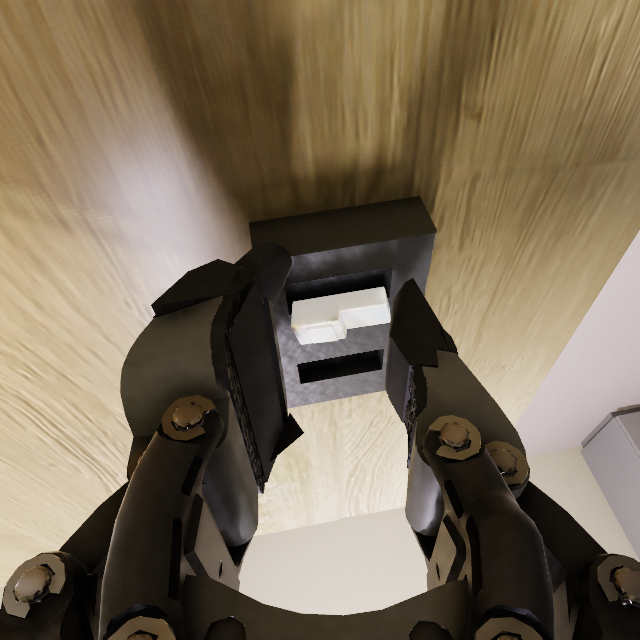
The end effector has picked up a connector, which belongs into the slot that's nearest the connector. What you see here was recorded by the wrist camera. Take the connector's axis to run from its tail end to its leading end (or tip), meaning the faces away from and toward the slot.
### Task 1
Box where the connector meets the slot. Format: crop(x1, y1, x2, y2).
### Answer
crop(250, 180, 460, 390)
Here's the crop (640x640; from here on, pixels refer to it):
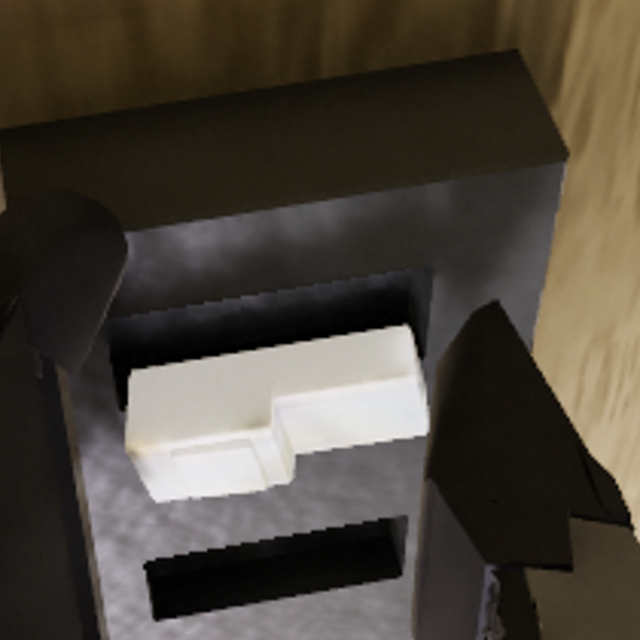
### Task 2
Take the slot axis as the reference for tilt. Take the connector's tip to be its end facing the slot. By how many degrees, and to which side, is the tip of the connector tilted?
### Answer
11° to the right
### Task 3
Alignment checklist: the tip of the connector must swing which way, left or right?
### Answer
left
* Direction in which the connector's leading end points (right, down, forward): [0.01, -0.79, 0.61]
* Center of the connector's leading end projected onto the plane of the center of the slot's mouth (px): (269, 346)
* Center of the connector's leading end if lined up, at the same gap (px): (280, 371)
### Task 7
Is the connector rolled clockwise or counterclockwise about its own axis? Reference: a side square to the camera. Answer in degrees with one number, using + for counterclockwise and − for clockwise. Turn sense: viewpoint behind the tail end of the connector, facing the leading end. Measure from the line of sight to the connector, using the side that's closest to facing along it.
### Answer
13
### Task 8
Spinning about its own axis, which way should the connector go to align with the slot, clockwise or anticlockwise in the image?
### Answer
It should go clockwise.
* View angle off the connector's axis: 51°
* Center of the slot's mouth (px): (272, 341)
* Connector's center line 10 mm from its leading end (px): (279, 464)
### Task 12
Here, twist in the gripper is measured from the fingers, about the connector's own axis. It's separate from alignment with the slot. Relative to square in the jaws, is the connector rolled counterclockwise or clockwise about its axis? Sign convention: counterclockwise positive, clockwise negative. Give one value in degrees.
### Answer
12
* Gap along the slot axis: 3.7 mm
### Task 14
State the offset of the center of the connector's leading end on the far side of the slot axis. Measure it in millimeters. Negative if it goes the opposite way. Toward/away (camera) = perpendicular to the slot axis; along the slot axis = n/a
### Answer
0.6
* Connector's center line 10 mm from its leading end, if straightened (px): (300, 462)
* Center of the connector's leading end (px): (277, 376)
